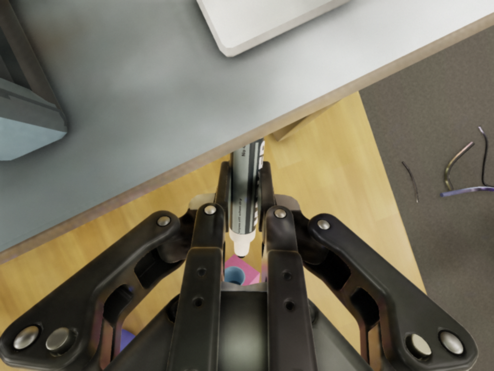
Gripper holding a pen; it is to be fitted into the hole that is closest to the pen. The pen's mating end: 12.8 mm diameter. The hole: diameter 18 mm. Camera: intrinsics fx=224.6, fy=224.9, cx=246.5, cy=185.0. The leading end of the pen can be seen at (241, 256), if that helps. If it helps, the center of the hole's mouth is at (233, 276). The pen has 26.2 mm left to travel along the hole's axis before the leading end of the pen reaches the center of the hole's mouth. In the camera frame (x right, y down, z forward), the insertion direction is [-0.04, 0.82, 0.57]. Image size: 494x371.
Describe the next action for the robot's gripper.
Swing the pen's back end 3° to the near side, pivoting on its leading end. Shift the pen 6.1 mm left. Then push it straight in.
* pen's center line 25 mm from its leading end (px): (242, 231)
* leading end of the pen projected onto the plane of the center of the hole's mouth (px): (240, 277)
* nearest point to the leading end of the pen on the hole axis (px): (233, 256)
